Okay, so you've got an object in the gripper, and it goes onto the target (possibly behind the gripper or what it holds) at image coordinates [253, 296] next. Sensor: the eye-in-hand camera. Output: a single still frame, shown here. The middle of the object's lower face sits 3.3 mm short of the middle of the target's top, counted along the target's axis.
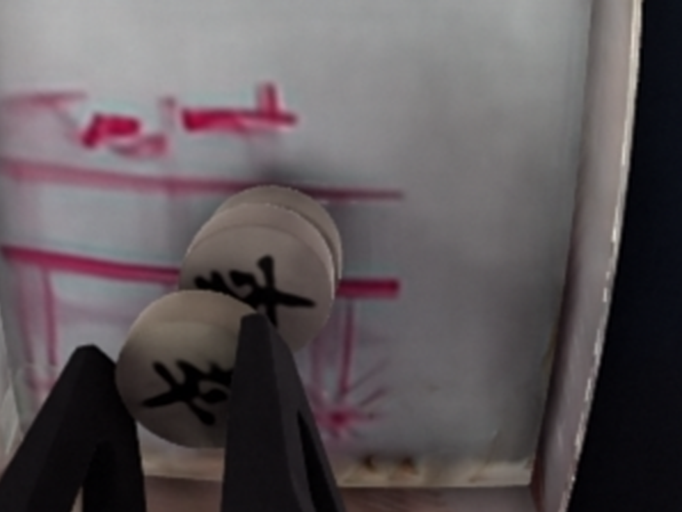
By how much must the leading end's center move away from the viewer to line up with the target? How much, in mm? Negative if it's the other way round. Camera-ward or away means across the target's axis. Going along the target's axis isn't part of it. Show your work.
Leading end at (205,354), target at (253,296)
Gap along the axis ≈ 3.3 mm
Pushed straight on, it lands at (208,344)
Its miss has a component of 58.7 px away from the viewer
Scale that way ≈ 5.02 px/mm
Offset = 58.7 / 5.02 = 11.7 mm
So: -11.7

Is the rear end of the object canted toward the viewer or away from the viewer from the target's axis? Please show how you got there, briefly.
If it were straight, the object would be seen about 33° from end-on
It's seen about 36° from end-on
Its rear end leans 36 - 33 = 3° away from the viewer, so its leading end points toward the viewer
So: away

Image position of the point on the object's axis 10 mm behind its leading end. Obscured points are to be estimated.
(193,388)

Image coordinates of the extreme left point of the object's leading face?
(131,331)

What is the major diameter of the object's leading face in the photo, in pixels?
154 px

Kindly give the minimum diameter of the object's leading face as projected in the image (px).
123 px

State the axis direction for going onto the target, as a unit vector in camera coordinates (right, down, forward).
[0.15, -0.25, 0.96]

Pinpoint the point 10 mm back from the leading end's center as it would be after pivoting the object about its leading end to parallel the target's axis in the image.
(194,386)
